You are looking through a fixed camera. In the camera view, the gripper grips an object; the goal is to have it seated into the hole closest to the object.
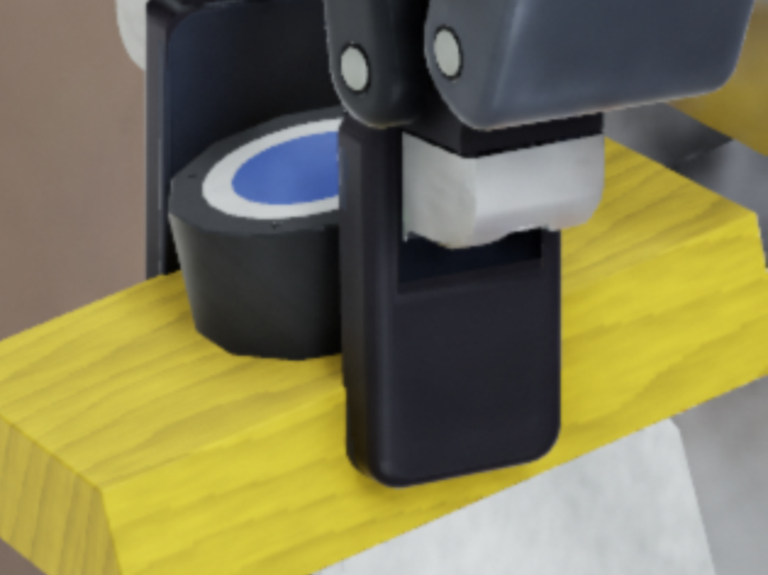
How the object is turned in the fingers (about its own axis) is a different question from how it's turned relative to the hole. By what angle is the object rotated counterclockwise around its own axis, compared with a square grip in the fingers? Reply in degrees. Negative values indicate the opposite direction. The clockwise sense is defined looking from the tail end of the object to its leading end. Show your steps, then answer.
Across its leading end, its midline runs from x=654, y=158 to x=684, y=311
Square in the fingers, that would run from x=655, y=159 to x=683, y=310
So it's rolled about 1° counterclockwise
Final answer: 1
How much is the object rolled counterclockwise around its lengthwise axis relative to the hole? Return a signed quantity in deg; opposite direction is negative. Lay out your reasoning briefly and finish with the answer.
Across its leading end, its midline runs from x=654, y=158 to x=684, y=311
Matched to the hole, that would run from x=656, y=159 to x=682, y=309
So it's rolled about 3° counterclockwise
Final answer: 3
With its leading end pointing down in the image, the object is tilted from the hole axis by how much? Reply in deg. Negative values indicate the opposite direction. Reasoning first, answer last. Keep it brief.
Leading end at x=669, y=235
50 mm back along its center line: x=257, y=410
If it were straight, that would be at x=265, y=423
The difference has a component of 15.3 px up in the image
At about 9.81 px/mm, that's 15.3 / 9.81 = 1.6 mm
Its tail end leans asin(1.6 / 50) = 2° that way, so its leading end points down in the image
Final answer: 2
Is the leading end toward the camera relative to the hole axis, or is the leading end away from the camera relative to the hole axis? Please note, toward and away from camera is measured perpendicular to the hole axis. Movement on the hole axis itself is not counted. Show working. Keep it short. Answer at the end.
Leading end at x=669, y=235, hole at x=684, y=182
Gap along the axis ≈ 6.0 mm
Pushed straight in, it lands at x=716, y=213
Its miss has a component of 16.4 px toward the camera
Scale that way ≈ 4.09 px/mm
Offset = 16.4 / 4.09 = 4.0 mm
Final answer: toward
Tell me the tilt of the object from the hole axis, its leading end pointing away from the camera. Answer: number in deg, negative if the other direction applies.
0
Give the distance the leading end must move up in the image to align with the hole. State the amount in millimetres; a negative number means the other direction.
4.4
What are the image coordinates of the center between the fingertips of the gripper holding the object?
x=347, y=403
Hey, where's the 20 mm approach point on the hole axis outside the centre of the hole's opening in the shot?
x=527, y=255
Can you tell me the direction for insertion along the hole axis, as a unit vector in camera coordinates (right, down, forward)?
[0.87, -0.38, 0.32]
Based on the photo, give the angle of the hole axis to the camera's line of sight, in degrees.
65 degrees
